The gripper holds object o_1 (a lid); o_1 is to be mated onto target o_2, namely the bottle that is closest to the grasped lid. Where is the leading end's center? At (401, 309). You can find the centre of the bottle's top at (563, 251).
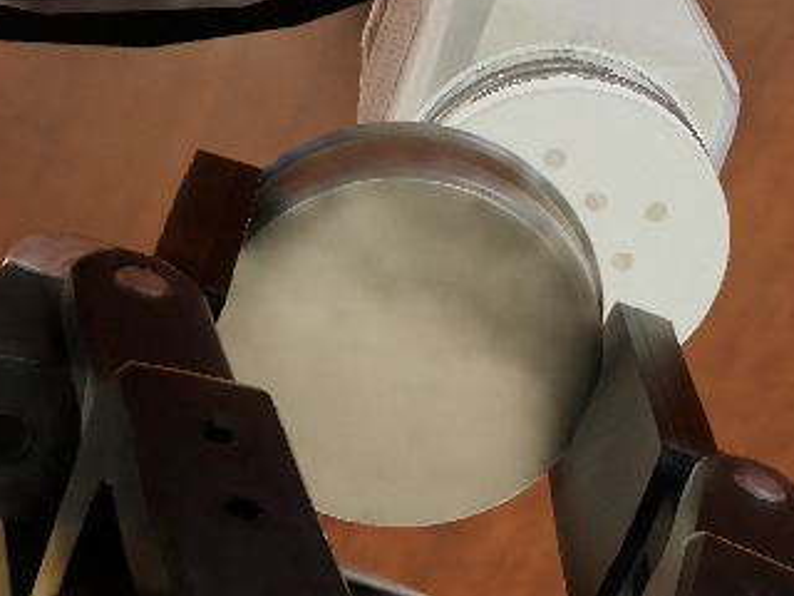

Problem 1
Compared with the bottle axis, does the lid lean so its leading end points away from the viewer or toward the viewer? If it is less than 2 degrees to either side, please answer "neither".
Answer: neither
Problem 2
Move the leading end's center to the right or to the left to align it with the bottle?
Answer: Right
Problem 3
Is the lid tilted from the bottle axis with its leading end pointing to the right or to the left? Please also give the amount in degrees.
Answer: 1 degree right
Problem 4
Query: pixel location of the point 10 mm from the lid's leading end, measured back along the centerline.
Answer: (400, 351)
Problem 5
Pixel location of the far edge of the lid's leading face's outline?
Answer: (424, 480)
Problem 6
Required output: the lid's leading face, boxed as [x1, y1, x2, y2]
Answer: [198, 118, 603, 480]
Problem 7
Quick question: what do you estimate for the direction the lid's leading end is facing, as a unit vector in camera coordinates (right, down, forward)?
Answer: [-0.02, -0.47, 0.88]
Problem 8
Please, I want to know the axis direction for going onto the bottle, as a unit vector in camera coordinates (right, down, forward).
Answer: [-0.04, -0.48, 0.88]
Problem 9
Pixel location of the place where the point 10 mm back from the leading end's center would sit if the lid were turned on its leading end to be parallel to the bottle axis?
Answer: (402, 352)
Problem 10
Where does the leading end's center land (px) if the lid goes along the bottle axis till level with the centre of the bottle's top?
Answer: (400, 260)
